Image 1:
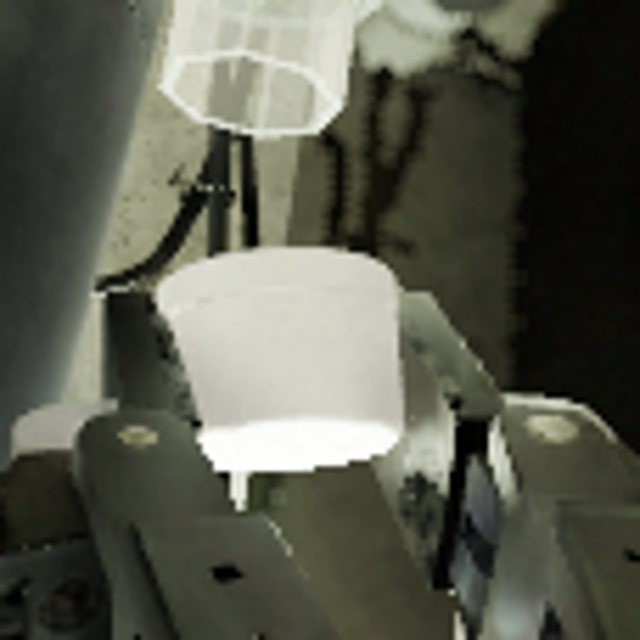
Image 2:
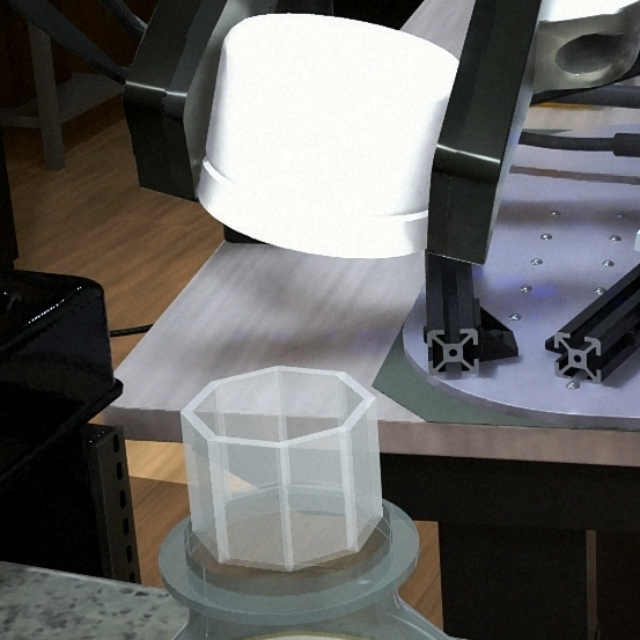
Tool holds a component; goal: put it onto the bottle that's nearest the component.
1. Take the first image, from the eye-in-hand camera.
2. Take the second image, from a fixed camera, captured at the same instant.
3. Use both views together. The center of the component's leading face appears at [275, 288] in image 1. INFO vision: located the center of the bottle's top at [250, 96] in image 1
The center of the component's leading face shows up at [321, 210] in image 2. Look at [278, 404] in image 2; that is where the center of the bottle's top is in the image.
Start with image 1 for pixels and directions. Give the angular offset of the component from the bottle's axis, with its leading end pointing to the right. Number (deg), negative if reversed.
-12
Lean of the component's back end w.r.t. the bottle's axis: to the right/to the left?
right
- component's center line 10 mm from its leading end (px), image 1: [280, 368]
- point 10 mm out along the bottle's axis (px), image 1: [238, 166]
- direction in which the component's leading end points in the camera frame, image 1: [-0.01, -0.95, 0.31]
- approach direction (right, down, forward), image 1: [0.20, -0.93, 0.29]
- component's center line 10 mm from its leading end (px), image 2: [334, 129]
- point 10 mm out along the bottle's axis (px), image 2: [272, 329]
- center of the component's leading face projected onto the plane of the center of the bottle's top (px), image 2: [334, 403]
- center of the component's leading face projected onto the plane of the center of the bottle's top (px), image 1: [303, 104]
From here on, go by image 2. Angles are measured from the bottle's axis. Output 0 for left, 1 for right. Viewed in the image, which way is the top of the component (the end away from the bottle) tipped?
1
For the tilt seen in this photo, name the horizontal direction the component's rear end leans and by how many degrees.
Right, 12°
